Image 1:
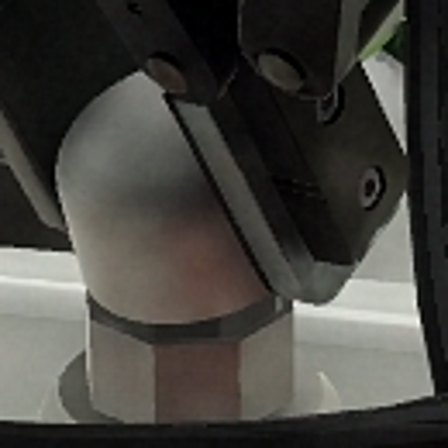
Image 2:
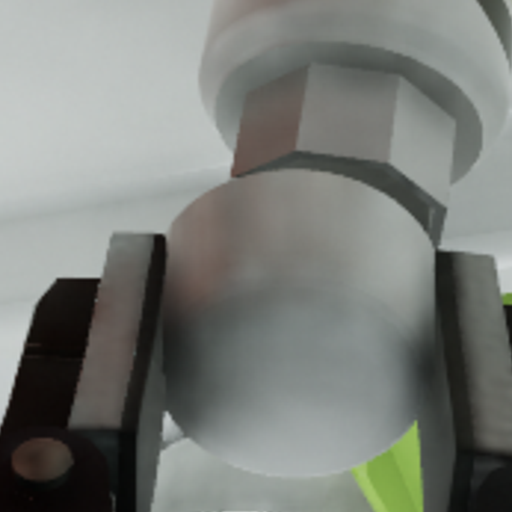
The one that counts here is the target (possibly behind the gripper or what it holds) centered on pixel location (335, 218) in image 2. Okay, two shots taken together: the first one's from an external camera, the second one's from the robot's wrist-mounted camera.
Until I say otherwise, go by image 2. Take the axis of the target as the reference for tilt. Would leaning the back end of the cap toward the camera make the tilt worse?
Yes
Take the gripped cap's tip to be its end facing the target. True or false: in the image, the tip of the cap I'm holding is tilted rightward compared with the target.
False
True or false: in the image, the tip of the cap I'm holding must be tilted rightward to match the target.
True
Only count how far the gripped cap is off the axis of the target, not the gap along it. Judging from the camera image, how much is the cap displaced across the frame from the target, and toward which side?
3.2 mm toward the left
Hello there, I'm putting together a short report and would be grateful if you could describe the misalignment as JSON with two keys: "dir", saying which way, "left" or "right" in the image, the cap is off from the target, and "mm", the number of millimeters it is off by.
{"dir": "left", "mm": 3.2}
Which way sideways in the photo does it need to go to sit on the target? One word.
right
